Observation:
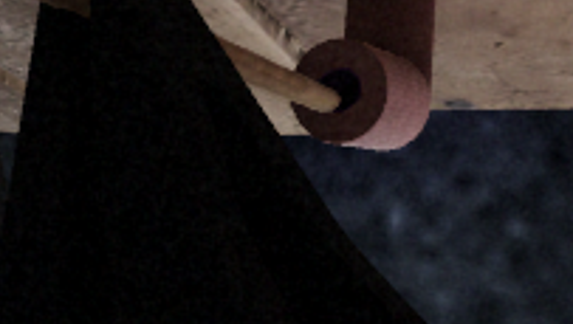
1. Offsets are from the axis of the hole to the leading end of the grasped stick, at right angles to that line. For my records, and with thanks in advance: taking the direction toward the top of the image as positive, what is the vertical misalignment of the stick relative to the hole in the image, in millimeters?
-2.0 mm
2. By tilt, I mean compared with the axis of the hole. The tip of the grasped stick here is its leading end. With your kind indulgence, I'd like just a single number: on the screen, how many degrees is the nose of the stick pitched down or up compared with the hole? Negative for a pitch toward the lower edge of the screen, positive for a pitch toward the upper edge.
-4°
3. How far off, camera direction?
0.8 mm too far from the camera.
